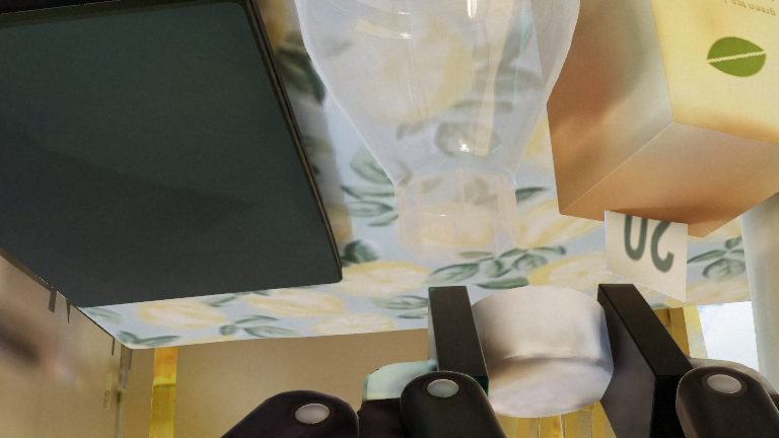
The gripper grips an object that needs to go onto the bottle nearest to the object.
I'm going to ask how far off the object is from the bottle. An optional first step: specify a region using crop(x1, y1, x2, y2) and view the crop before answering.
crop(320, 48, 710, 438)
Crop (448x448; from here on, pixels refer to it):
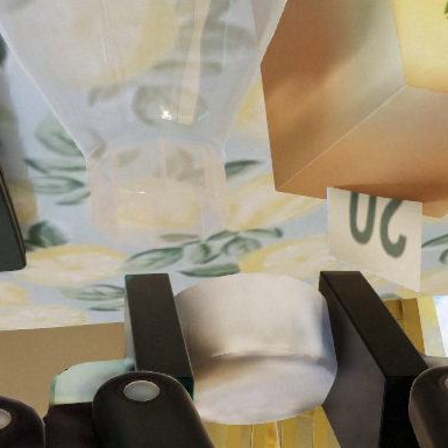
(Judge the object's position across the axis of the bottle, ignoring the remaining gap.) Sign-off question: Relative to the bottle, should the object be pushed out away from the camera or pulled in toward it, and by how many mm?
In toward the camera, 6.8 mm
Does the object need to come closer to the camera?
Yes.
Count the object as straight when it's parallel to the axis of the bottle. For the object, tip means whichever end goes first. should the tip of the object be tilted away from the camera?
no
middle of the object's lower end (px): [242, 313]
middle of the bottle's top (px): [161, 221]
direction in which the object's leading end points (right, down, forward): [-0.01, -0.81, 0.58]
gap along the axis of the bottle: 15.1 mm
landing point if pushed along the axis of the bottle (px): [232, 230]
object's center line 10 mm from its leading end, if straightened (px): [249, 372]
